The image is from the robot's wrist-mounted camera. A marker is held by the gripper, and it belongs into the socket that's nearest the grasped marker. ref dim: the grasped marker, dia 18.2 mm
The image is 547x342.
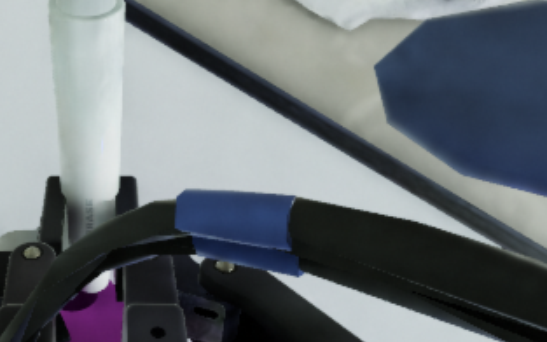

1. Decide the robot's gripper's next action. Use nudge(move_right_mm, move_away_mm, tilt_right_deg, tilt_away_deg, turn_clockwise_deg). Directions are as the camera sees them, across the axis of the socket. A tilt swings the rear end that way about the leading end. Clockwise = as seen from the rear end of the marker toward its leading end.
nudge(-7.4, -4.1, 1, 16, 0)

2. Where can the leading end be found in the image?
(91, 279)

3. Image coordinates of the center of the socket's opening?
(72, 293)

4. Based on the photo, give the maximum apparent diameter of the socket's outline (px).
51 px

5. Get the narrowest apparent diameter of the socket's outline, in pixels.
35 px

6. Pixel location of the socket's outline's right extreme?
(97, 292)

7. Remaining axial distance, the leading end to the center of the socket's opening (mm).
3 mm

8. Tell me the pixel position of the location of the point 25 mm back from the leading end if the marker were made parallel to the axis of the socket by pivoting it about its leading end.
(91, 224)

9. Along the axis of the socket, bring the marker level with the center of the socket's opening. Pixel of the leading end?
(91, 285)
